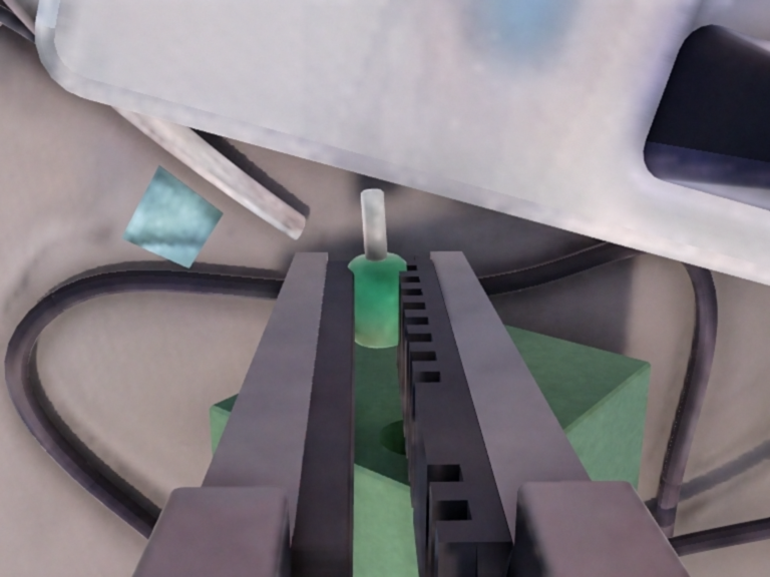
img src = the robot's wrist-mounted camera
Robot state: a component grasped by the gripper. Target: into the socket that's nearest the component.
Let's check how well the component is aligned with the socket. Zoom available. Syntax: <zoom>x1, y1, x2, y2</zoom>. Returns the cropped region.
<zoom>210, 170, 600, 560</zoom>
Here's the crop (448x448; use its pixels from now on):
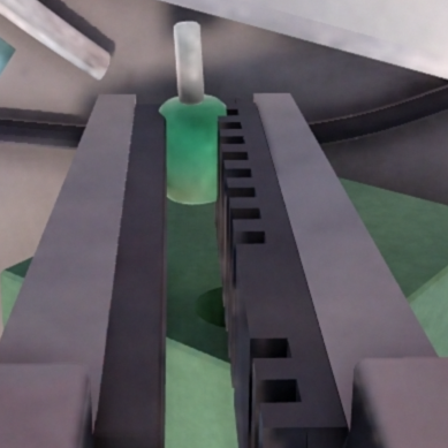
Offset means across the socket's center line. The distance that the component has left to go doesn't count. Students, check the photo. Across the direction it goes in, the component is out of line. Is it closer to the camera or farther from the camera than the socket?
Farther
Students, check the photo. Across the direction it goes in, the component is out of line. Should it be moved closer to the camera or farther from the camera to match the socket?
Closer
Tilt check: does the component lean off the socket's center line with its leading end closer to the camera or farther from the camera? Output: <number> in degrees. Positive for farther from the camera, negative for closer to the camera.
0.0
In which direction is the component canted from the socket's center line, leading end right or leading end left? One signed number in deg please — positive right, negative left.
+3.7
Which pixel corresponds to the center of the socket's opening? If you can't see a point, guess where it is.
(239, 306)
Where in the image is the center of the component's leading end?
(197, 192)
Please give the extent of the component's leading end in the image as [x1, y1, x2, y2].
[161, 179, 233, 206]
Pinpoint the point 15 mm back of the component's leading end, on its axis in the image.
(187, 40)
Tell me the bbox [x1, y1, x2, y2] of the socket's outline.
[194, 285, 284, 329]
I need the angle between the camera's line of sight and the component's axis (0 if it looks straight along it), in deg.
68.3°
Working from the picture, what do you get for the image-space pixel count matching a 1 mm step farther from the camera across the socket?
5.0
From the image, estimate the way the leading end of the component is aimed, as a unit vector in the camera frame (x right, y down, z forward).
[0.06, 0.95, 0.32]
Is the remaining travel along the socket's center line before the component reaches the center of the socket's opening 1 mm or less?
No
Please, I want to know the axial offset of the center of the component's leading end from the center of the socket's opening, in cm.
0.99 cm
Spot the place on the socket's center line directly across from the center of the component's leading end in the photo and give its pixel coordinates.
(241, 210)
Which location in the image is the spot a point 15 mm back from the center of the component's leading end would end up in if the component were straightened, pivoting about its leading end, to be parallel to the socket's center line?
(198, 40)
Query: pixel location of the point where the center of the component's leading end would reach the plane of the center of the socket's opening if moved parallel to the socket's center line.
(197, 285)
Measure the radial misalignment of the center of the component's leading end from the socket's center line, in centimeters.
0.59 cm
